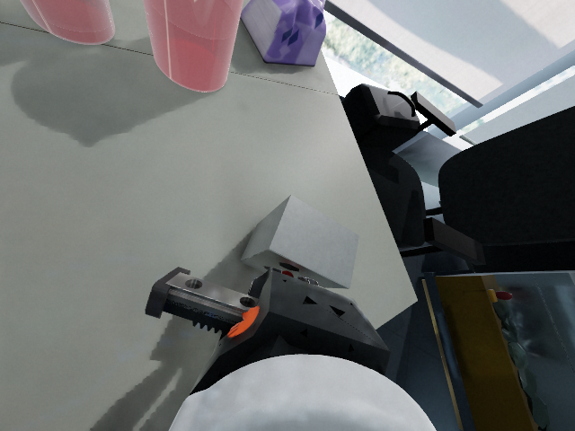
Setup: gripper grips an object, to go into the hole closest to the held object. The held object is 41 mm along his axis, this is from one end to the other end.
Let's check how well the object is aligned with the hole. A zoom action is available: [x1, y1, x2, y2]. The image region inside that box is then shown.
[240, 210, 340, 310]
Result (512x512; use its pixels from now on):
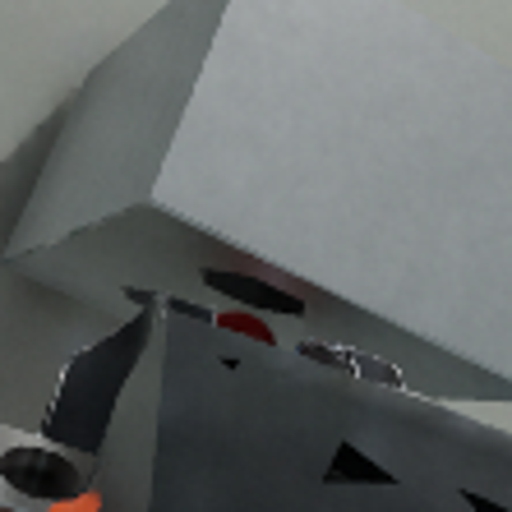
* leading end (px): [246, 314]
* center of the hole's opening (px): [252, 292]
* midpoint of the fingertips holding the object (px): [238, 330]
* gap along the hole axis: 2.7 mm
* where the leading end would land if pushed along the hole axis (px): [252, 297]
